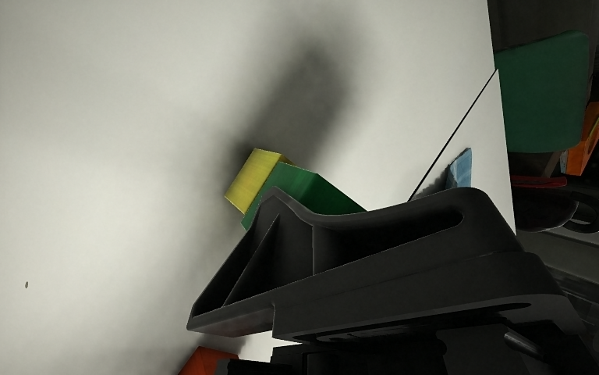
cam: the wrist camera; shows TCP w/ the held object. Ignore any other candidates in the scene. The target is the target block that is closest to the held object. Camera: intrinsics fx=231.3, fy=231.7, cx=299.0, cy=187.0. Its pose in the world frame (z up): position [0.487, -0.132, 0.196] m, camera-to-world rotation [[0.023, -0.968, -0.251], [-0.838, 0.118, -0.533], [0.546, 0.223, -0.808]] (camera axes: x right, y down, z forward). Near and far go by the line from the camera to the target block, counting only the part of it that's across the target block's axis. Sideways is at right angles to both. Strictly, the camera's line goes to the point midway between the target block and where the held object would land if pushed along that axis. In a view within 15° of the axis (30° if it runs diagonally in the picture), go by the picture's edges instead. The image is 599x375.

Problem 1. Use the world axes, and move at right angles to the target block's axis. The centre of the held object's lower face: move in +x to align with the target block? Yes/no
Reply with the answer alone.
Yes
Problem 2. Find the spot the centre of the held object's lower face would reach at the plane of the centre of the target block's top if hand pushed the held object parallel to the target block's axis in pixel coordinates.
[282, 205]
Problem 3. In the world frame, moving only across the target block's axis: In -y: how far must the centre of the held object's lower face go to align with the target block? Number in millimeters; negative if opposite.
+4.3
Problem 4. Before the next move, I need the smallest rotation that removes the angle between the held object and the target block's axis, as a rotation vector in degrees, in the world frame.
[5, -1, 0]
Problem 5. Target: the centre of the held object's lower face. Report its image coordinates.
[286, 207]
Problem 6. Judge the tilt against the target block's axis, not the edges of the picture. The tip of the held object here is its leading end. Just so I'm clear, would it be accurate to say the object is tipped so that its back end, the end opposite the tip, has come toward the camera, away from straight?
Yes
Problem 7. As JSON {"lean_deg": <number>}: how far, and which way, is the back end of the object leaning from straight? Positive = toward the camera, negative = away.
{"lean_deg": 4.5}
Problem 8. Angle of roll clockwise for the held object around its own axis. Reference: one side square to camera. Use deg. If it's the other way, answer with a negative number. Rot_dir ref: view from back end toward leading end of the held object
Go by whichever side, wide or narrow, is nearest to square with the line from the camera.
-4.2
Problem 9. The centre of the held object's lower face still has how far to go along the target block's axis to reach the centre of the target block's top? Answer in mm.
5.2 mm
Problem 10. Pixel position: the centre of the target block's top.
[287, 199]
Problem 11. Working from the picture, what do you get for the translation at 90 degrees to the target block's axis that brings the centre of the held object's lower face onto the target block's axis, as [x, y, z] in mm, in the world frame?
[4.0, -4.3, 0.0]
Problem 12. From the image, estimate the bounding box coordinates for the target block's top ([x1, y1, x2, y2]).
[243, 153, 324, 239]
